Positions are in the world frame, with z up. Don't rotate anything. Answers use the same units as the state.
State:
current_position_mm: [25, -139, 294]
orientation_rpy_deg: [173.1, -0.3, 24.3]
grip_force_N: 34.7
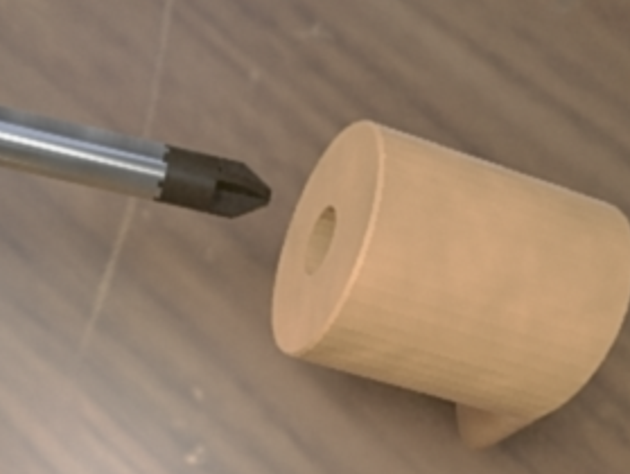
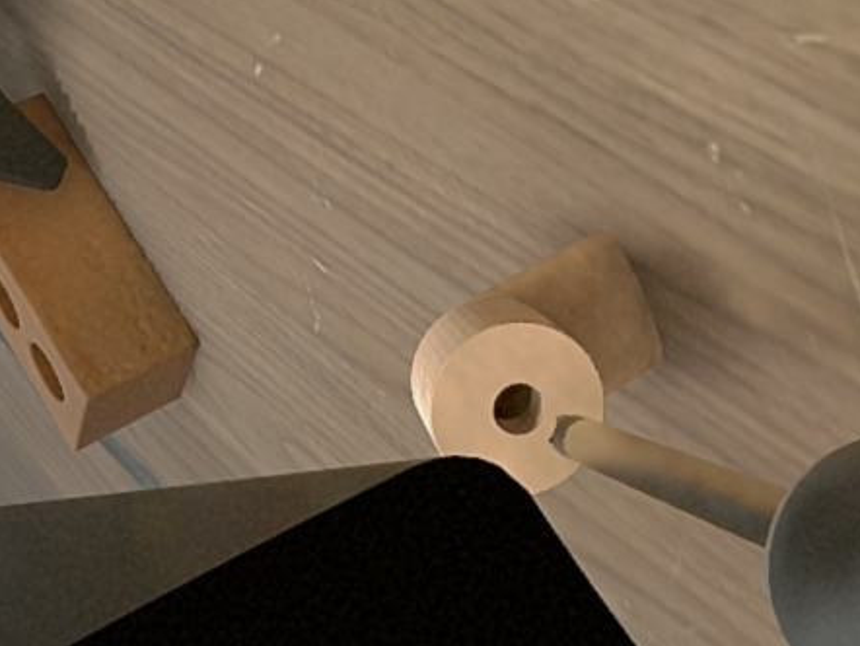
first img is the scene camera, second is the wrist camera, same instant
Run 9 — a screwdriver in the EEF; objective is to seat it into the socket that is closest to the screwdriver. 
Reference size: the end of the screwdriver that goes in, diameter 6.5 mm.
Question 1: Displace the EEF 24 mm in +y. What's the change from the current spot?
[0, 24, 0]
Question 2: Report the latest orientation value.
[173.1, -0.3, 24.3]
